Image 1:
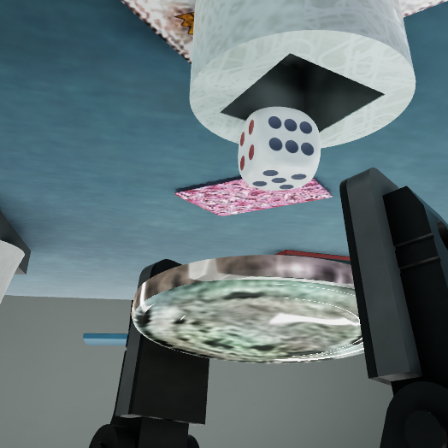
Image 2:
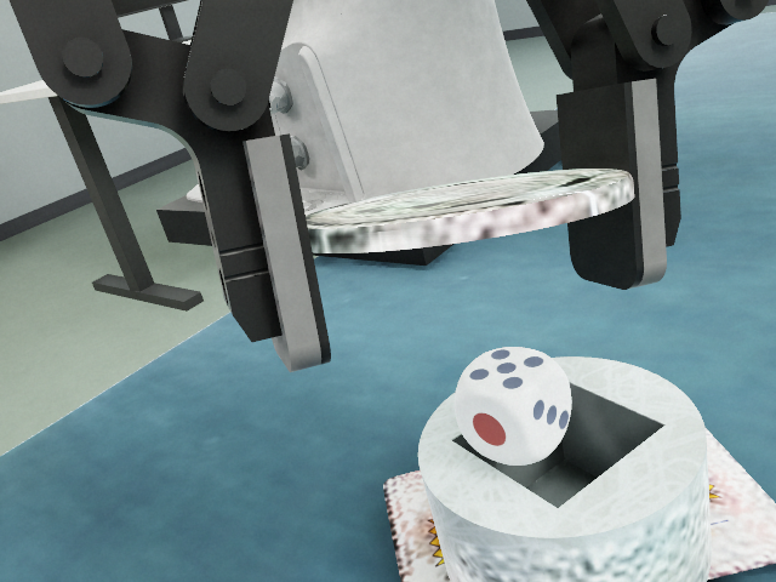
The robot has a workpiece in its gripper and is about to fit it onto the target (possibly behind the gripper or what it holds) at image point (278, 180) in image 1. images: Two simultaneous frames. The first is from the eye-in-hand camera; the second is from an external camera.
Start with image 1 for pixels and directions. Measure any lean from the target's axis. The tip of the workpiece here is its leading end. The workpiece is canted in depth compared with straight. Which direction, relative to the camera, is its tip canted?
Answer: Away from the camera

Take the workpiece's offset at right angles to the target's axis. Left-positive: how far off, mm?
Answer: 3 mm
